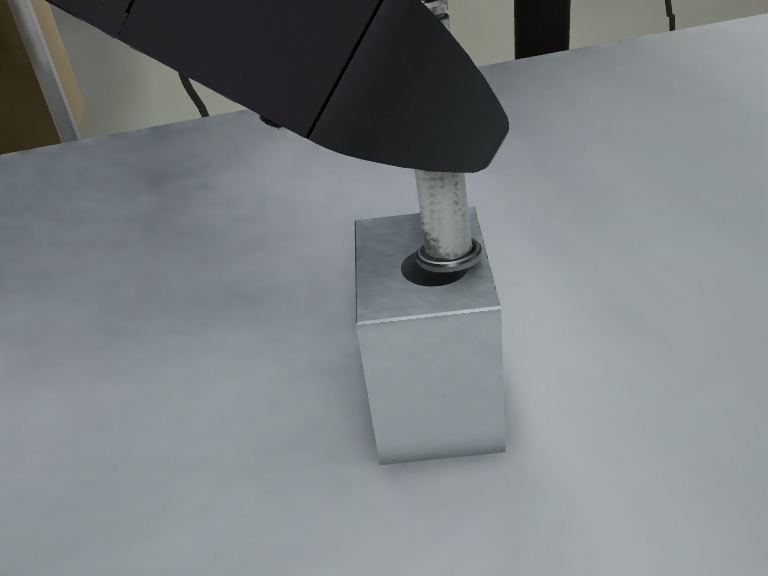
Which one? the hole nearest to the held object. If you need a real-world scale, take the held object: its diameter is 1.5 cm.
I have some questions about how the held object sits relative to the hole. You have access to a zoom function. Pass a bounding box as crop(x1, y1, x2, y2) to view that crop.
crop(360, 160, 530, 330)
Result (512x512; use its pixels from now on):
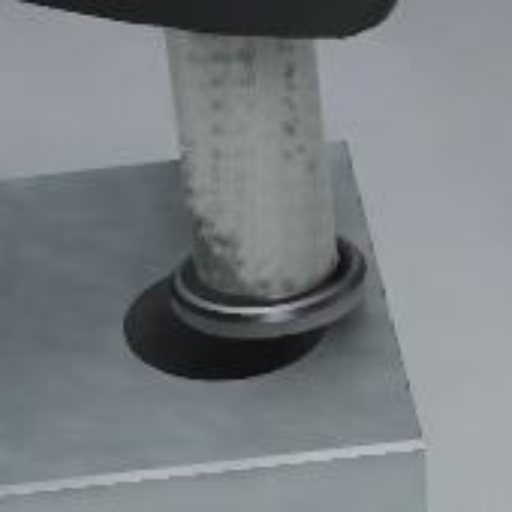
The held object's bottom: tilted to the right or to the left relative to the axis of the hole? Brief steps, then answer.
Bottom at (269, 292)
10 mm back along its center line: (255, 174)
If it were straight, that would be at (260, 180)
The difference has a component of 4.6 px to the left
At about 13.59 px/mm, that's 4.6 / 13.59 = 0.3 mm
Its rear end leans asin(0.3 / 10) = 2° that way, so its bottom points to the right
Answer: right
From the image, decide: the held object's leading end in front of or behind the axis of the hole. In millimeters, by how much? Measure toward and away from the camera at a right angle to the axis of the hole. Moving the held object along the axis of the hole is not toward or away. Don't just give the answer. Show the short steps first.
Bottom at (269, 292), hole at (226, 319)
Gap along the axis ≈ 1.8 mm
Pushed straight in, it lands at (270, 311)
Its miss has a component of 3.8 px away from the viewer
Scale that way ≈ 7.48 px/mm
Offset = 3.8 / 7.48 = 0.5 mm
Answer: 0.5 mm behind
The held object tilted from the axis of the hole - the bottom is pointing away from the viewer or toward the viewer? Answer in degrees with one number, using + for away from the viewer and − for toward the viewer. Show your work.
If it were straight, the held object would be seen about 56° from end-on
It's seen about 62° from end-on
Its rear end leans 62 - 56 = 6° away from the viewer, so its bottom points toward the viewer
Answer: -6
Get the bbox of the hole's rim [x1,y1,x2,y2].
[123, 261, 329, 381]
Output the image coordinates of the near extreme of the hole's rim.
(230, 380)
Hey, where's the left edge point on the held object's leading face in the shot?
(171, 304)
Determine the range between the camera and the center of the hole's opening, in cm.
18.2 cm
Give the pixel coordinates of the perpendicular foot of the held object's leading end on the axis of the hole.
(224, 300)
